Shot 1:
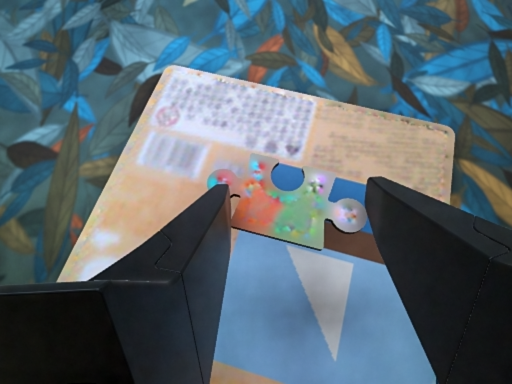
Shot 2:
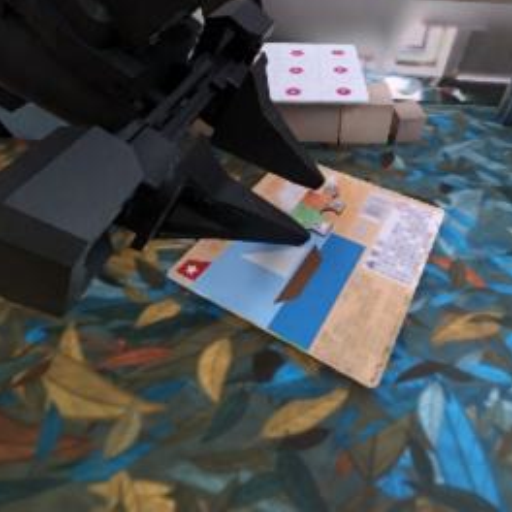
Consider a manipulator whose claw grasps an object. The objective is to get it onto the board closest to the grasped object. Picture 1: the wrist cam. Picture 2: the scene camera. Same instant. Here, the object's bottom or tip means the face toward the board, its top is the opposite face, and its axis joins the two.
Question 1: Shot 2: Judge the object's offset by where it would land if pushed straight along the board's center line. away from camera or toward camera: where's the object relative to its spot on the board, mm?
toward camera, 6.1 mm
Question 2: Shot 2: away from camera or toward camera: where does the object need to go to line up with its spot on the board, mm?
away from camera, 6.1 mm
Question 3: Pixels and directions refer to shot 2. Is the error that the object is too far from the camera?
No
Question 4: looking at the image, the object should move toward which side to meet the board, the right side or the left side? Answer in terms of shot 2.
the right side
